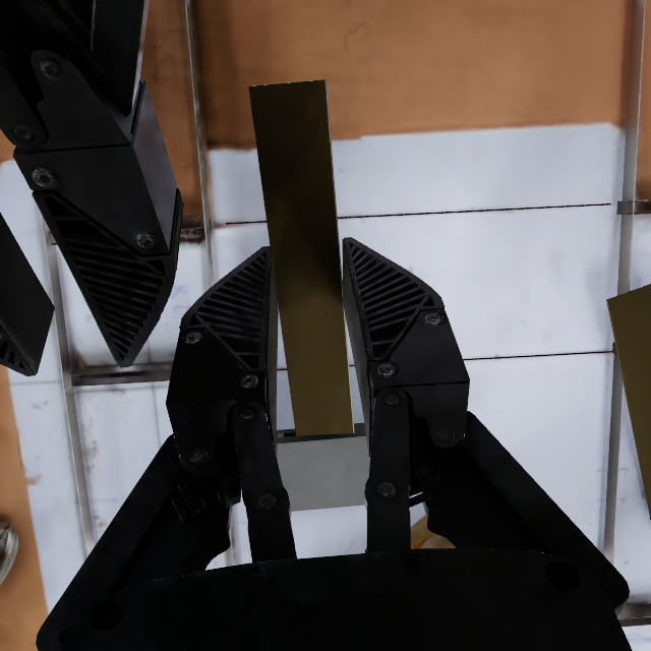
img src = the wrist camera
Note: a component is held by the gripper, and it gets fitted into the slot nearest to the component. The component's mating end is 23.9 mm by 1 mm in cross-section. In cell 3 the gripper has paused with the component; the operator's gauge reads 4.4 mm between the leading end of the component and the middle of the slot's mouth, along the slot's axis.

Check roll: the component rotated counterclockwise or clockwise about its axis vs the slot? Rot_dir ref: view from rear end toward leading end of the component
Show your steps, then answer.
Across its leading end, its midline runs from x=296, y=435 to x=354, y=432
Matched to the slot, that would run from x=295, y=437 to x=354, y=430
So it's rolled about 5° clockwise
=> Clockwise
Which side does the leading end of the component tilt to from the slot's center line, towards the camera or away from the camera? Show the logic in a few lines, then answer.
Leading end at x=325, y=433
50 mm back along its center line: x=313, y=324
If it were straight, that would be at x=317, y=334
The difference has a component of 10.8 px away from the camera
At about 1.6 px/mm, that's 10.8 / 1.6 = 6.8 mm
Its rear end leans asin(6.8 / 50) = 8° that way, so its leading end points towards the camera
=> Towards
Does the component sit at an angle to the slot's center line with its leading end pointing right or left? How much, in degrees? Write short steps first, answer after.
Leading end at x=325, y=433
50 mm back along its center line: x=313, y=324
If it were straight, that would be at x=317, y=334
The difference has a component of 3.3 px left
At about 2.76 px/mm, that's 3.3 / 2.76 = 1.2 mm
Its rear end leans asin(1.2 / 50) = 1° that way, so its leading end points right
=> Right, 1 degree
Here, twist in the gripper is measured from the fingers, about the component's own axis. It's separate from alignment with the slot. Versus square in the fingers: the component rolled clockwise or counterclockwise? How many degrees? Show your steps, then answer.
Across its leading end, its midline runs from x=296, y=435 to x=354, y=432
Square in the fingers, that would run from x=295, y=437 to x=354, y=430
So it's rolled about 5° clockwise
=> Clockwise, 5 degrees
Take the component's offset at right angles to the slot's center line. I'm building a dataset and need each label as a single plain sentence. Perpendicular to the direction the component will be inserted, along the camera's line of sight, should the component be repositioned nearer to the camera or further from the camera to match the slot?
It should be repositioned further from the camera.
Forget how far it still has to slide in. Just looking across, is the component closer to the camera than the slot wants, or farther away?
closer
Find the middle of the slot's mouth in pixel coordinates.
x=312, y=432
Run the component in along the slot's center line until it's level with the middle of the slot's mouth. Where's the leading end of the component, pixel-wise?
x=325, y=441
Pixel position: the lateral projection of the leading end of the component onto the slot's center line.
x=312, y=424
